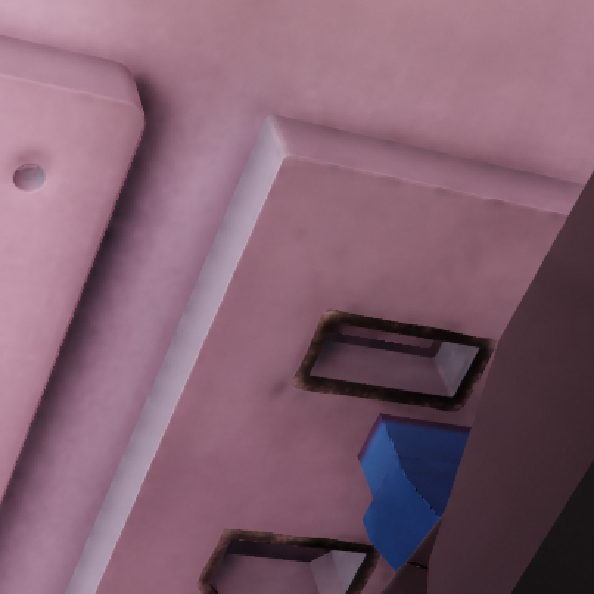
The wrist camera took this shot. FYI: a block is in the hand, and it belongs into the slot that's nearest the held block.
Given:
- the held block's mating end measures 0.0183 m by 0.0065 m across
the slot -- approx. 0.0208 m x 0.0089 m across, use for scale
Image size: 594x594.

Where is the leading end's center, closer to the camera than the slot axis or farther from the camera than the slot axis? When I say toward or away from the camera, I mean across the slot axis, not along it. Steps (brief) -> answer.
Leading end at x=439, y=445, slot at x=396, y=363
Gap along the axis ≈ 17.4 mm
Pushed straight in, it lands at x=395, y=350
Its miss has a component of 11.9 px closer to the camera
Scale that way ≈ 6.0 px/mm
Offset = 11.9 / 6.0 = 2.0 mm
Final answer: Closer

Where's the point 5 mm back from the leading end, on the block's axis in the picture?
x=452, y=476

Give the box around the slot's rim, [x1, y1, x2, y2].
[306, 321, 483, 401]

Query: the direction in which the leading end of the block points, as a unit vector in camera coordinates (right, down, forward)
[-0.25, -0.56, 0.79]
